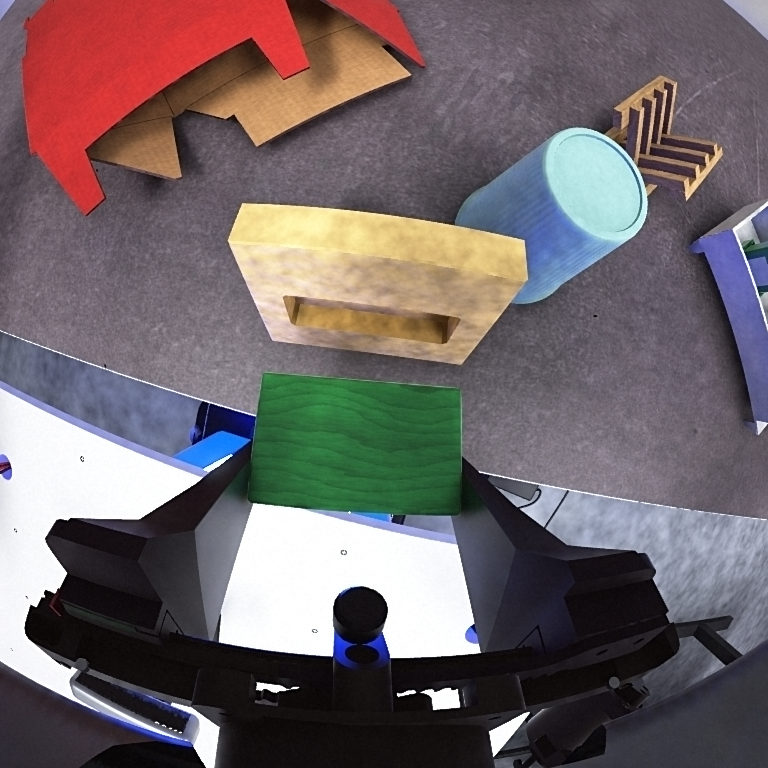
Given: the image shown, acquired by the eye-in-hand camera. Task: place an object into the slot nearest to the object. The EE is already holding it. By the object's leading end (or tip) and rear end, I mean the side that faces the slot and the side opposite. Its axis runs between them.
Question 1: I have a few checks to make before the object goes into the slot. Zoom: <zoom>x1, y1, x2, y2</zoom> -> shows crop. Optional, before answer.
<zoom>90, 210, 500, 620</zoom>
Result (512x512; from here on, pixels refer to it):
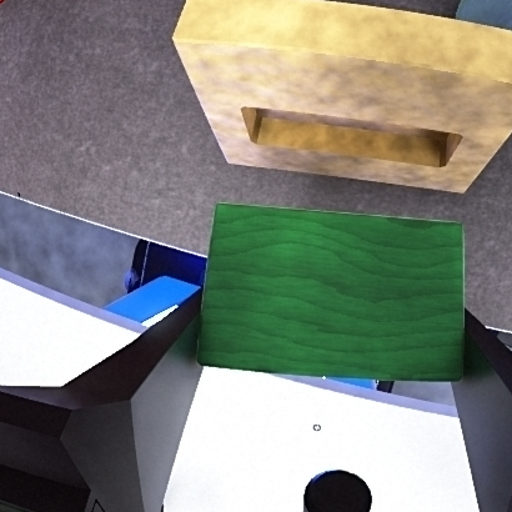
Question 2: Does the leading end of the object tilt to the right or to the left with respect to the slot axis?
left
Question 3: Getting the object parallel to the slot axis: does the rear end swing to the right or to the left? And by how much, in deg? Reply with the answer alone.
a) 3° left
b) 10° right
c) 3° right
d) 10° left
a
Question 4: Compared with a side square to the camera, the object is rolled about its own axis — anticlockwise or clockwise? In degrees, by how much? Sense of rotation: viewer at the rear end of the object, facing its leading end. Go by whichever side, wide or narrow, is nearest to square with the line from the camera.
2° clockwise
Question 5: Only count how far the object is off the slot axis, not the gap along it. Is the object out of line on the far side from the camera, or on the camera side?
On the camera side, 9.2 mm.
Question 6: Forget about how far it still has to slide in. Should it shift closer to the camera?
No
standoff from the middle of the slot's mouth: 34.0 mm
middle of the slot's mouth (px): (349, 138)
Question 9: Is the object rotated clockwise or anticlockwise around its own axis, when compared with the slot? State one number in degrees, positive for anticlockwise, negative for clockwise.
-2
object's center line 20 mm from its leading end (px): (334, 289)
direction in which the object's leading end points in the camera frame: [0.05, -0.94, 0.33]
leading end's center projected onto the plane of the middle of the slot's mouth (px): (351, 126)
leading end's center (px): (338, 224)
